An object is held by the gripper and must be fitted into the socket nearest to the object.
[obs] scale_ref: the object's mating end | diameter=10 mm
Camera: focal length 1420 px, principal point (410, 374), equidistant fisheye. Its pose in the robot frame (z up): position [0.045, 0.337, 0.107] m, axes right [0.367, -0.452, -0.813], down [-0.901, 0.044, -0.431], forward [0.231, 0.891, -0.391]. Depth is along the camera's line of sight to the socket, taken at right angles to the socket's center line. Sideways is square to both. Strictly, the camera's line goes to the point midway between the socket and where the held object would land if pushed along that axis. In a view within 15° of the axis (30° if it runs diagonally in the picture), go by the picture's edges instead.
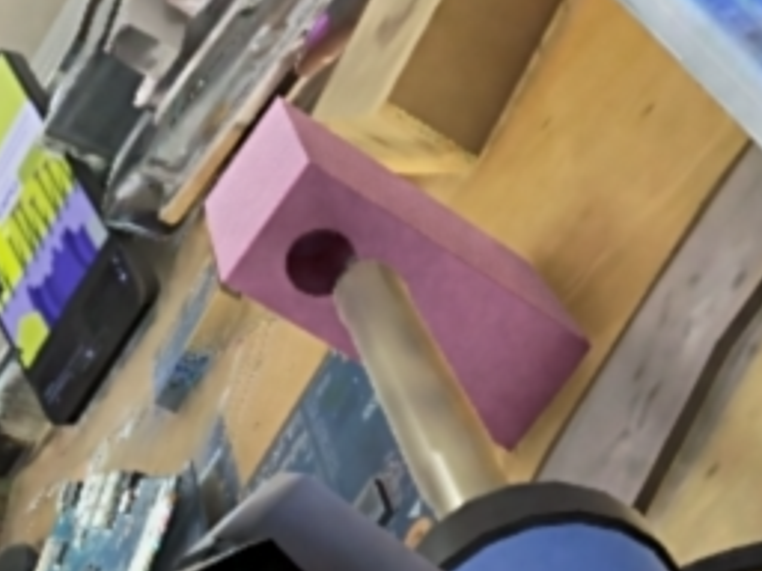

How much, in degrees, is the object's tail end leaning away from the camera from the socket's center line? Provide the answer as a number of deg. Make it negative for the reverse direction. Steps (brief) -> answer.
If it were straight, the object would be seen about 23° from end-on
It's seen about 20° from end-on
Its tail end leans 23 - 20 = 3° toward the camera, so its leading end points away from the camera
Answer: -3

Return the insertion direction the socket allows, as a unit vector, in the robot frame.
[0.51, 0.86, 0.00]

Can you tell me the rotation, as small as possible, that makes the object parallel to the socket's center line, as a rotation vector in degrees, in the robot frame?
[1, -1, -2]

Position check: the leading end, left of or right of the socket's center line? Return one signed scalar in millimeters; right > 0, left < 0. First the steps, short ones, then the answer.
Leading end at (350, 257), socket at (321, 262)
Gap along the axis ≈ 2.5 mm
Pushed straight in, it lands at (348, 251)
Its miss has a component of 29.4 px right
Scale that way ≈ 6.52 px/mm
Offset = 29.4 / 6.52 = 4.5 mm
Answer: 4.5

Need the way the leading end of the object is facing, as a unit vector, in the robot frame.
[0.48, 0.87, -0.03]
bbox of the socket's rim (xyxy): [285, 228, 356, 296]
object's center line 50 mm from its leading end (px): (415, 386)
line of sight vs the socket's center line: 22°
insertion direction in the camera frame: [-0.20, -0.42, 0.88]
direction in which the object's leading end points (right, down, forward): [-0.19, -0.38, 0.90]
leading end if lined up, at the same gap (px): (323, 268)
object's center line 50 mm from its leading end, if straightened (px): (417, 402)
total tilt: 3°
